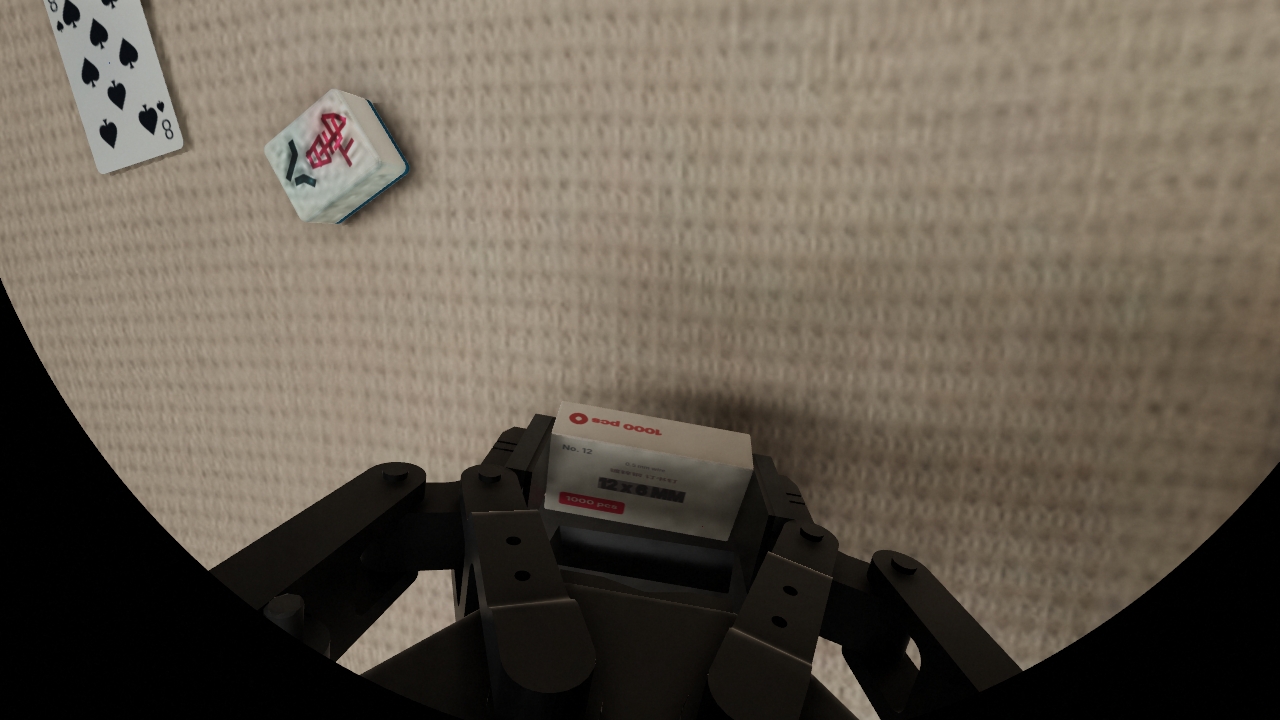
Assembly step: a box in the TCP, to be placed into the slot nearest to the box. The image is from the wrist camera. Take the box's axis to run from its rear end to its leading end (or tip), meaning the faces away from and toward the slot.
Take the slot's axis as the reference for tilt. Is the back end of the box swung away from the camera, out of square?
No
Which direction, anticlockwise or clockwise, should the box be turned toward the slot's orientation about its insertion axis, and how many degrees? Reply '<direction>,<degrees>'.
clockwise,10
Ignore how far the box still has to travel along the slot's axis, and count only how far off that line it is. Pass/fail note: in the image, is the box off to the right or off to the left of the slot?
Off to the right
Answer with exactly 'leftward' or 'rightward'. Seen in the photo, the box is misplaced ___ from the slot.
rightward
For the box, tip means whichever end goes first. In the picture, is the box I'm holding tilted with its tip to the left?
Yes
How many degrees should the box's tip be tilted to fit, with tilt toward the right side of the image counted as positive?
11°
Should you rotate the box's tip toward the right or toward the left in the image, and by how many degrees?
Toward the right, 11°
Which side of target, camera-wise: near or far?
Far.
